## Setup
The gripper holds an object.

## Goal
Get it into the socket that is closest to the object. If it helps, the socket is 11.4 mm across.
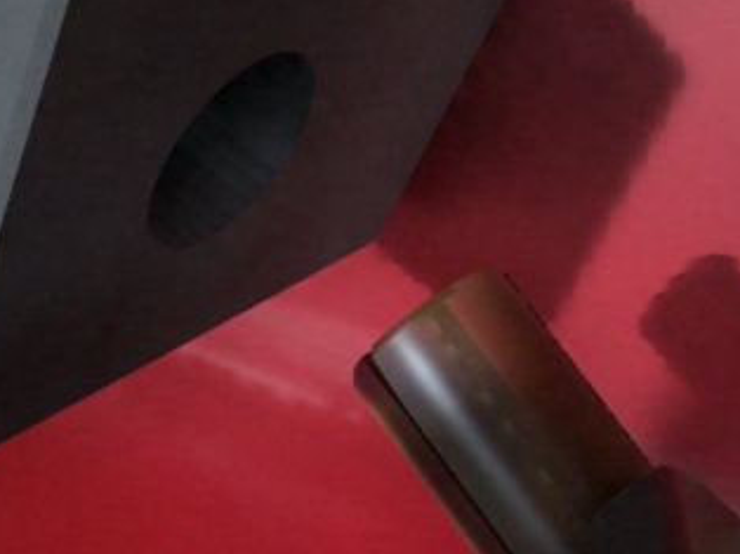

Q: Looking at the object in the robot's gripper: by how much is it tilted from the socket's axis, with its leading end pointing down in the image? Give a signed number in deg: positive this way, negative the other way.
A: -15
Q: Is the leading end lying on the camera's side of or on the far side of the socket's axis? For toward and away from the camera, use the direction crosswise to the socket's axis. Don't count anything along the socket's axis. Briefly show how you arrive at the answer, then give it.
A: Leading end at x=425, y=323, socket at x=235, y=154
Gap along the axis ≈ 11.6 mm
Pushed straight in, it lands at x=249, y=185
Its miss has a component of 30.4 px away from the camera
Scale that way ≈ 8.11 px/mm
Offset = 30.4 / 8.11 = 3.7 mm
=> far side
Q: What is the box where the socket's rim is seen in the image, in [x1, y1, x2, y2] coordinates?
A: [147, 51, 314, 250]
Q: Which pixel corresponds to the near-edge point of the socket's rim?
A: x=192, y=119
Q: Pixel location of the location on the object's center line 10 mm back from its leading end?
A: x=546, y=486
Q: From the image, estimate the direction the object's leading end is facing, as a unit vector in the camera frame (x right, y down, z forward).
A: [-0.60, -0.79, 0.12]
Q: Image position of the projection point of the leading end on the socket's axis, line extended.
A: x=422, y=300
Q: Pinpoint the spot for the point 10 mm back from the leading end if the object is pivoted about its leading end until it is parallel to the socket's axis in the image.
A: x=584, y=449
